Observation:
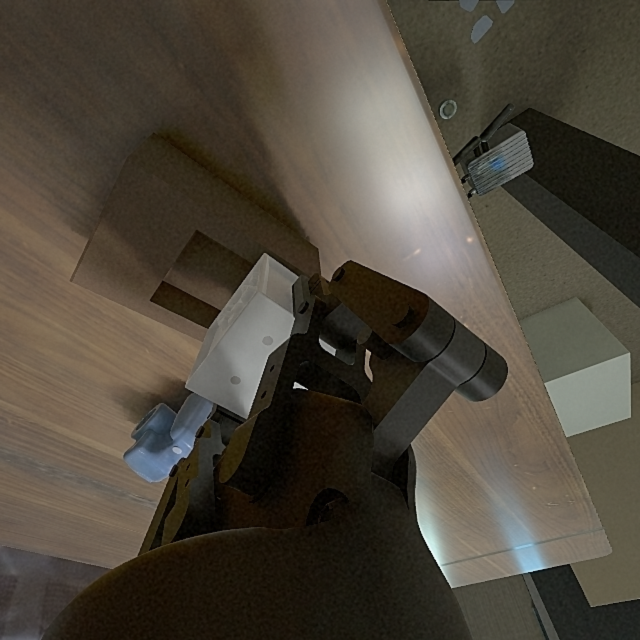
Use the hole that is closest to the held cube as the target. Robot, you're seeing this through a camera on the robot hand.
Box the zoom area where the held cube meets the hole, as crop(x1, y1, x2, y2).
crop(110, 140, 490, 520)
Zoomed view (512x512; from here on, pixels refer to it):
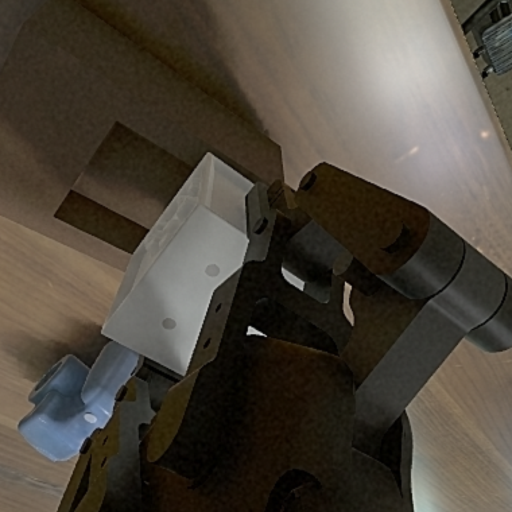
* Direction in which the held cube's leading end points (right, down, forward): [-0.09, -0.44, 0.89]
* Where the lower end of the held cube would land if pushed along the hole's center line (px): (225, 223)
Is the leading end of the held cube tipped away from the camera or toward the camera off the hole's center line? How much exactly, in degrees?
Away, 15 degrees
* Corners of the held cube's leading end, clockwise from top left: (208, 151), (316, 228), (239, 317), (132, 254)
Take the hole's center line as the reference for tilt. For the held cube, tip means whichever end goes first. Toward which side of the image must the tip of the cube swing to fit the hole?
Left
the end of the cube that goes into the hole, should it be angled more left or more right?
left
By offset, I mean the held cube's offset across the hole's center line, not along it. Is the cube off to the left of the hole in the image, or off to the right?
It's off to the right.
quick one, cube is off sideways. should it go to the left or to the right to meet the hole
to the left
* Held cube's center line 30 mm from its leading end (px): (223, 279)
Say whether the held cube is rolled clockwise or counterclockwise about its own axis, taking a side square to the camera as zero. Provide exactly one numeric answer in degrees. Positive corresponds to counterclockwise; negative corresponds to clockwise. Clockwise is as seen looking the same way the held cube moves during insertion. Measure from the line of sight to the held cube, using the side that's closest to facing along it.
-33
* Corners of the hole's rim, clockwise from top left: (116, 120), (240, 196), (169, 272), (52, 216)
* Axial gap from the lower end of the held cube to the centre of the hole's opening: 12 mm
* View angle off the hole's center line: 39 degrees
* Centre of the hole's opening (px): (146, 206)
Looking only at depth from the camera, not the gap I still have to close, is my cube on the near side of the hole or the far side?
It's on the far side.
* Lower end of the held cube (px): (225, 241)
